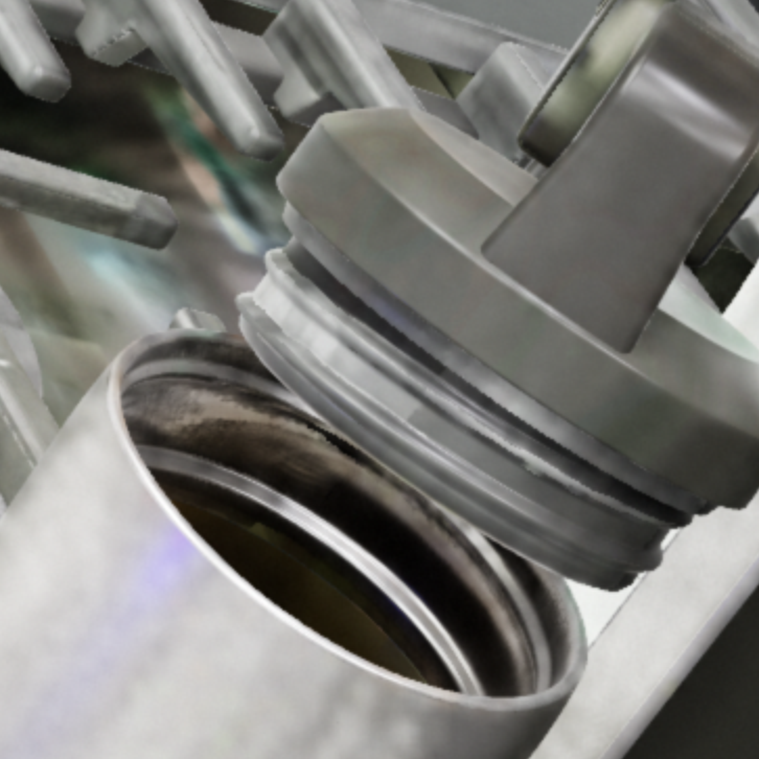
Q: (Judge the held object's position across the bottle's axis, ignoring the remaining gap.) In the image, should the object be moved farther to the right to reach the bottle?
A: No
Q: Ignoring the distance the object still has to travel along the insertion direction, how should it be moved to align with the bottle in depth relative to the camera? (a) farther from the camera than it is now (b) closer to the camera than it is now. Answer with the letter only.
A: b
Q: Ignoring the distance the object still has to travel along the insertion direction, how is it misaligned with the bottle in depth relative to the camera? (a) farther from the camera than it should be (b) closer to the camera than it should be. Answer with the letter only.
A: a
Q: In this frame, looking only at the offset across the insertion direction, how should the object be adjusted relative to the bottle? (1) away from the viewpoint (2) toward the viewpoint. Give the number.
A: 2
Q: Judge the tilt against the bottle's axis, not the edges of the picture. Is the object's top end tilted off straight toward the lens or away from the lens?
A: Away from the lens, 15.7 degrees.
